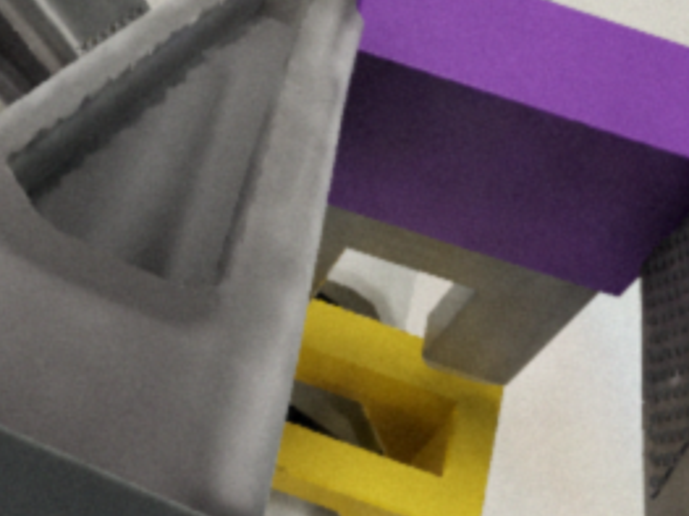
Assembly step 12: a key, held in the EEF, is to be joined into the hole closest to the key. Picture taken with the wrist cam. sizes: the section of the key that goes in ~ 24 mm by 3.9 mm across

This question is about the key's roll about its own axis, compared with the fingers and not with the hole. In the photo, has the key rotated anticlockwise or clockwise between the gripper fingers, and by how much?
It has rotated 7° anticlockwise between the fingers.
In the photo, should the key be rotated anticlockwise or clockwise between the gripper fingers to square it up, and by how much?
It should be rotated 7° clockwise between the fingers.
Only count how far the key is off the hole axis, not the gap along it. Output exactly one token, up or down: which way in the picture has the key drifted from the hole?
up
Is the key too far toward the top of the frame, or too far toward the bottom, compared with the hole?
Too far toward the top
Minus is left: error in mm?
3 mm
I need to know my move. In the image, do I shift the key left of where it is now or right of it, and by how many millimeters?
Left of it, 3 mm
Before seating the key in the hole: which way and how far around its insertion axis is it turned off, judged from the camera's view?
counterclockwise 2°
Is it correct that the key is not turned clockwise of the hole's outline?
Yes
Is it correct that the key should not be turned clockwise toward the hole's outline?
No
